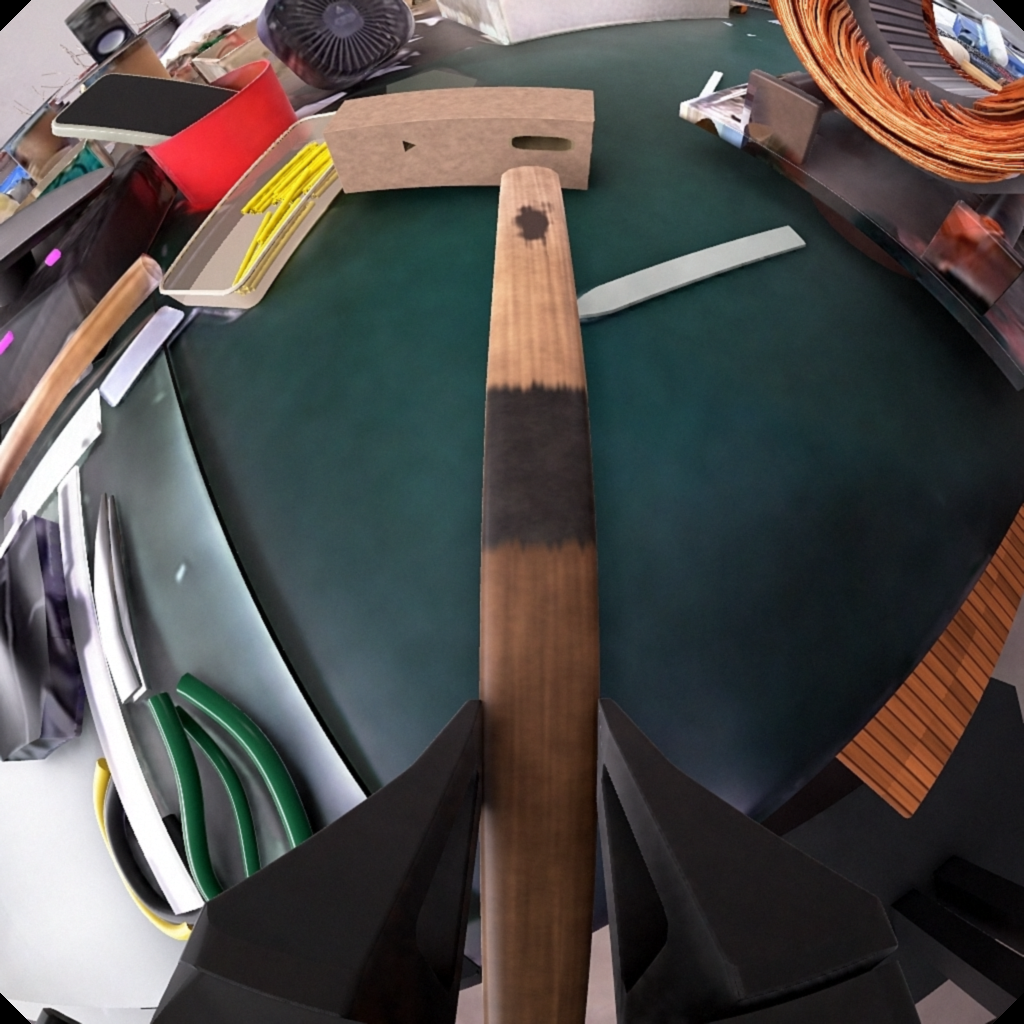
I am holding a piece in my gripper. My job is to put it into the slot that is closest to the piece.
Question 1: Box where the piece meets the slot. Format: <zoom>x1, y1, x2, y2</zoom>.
<zoom>440, 100, 640, 300</zoom>
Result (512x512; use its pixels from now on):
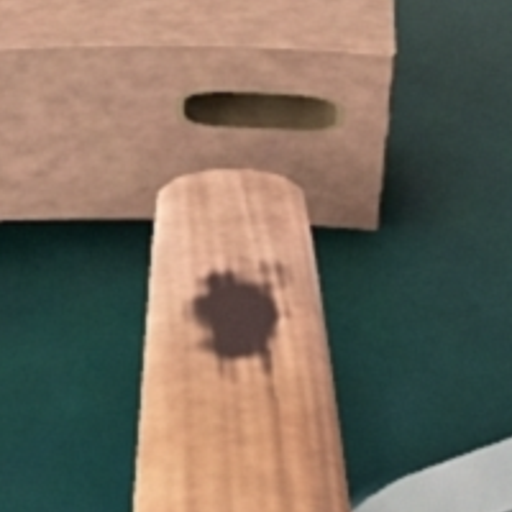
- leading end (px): (230, 173)
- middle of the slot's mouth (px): (259, 110)
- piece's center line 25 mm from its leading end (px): (233, 264)
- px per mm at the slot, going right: 6.1
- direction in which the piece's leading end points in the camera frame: [0.00, -0.96, 0.28]
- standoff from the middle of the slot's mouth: 20.8 mm
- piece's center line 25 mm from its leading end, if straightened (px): (216, 266)
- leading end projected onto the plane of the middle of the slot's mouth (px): (239, 109)
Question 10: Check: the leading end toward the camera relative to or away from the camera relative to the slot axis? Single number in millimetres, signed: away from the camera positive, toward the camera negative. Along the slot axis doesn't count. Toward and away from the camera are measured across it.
0.3
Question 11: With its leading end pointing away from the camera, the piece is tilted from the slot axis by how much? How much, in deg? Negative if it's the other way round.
2
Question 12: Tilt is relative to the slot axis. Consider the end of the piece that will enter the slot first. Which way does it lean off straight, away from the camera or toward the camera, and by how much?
Away from the camera, 2°
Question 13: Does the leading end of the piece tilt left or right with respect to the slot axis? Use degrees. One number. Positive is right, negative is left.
-5
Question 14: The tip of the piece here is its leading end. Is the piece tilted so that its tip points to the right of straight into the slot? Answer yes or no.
no
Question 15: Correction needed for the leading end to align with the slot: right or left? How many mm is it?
3.4 mm right
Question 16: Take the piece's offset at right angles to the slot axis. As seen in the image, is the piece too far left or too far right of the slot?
Too far left
